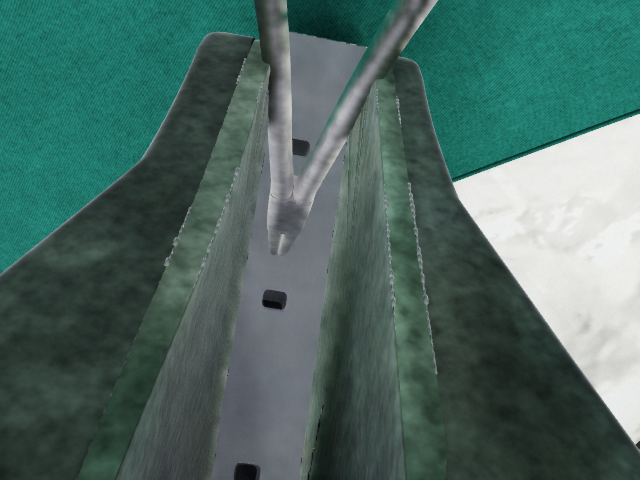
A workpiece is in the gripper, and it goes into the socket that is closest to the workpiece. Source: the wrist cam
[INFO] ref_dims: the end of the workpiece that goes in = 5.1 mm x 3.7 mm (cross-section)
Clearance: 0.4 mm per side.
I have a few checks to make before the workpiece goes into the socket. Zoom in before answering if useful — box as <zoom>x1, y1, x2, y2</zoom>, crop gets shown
<zoom>190, 200, 350, 360</zoom>
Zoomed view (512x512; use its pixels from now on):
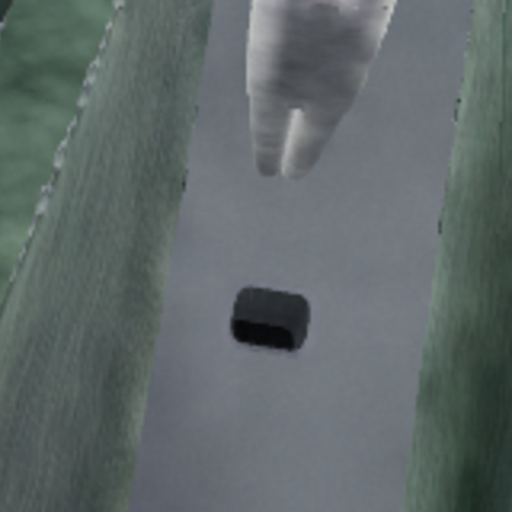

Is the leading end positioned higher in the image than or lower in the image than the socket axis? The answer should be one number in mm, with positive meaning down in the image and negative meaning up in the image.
-4.3

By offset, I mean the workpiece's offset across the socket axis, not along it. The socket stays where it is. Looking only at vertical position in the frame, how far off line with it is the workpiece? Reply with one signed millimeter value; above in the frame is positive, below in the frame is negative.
+4.3 mm

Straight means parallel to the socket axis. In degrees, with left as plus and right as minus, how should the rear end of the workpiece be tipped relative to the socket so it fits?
-1.6°

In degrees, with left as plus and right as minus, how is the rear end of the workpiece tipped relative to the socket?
+1.6°
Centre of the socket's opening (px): [270, 318]
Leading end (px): [281, 165]
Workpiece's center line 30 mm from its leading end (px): [320, 14]
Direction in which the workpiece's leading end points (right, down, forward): [-0.12, 0.28, 0.95]

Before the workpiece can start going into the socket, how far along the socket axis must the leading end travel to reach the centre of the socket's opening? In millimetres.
Unclear from nearly end-on: probably 21 to 40 mm. A look from the side would settle it.
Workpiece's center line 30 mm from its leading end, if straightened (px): [335, 12]
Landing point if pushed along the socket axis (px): [246, 262]
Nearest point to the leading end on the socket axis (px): [309, 230]
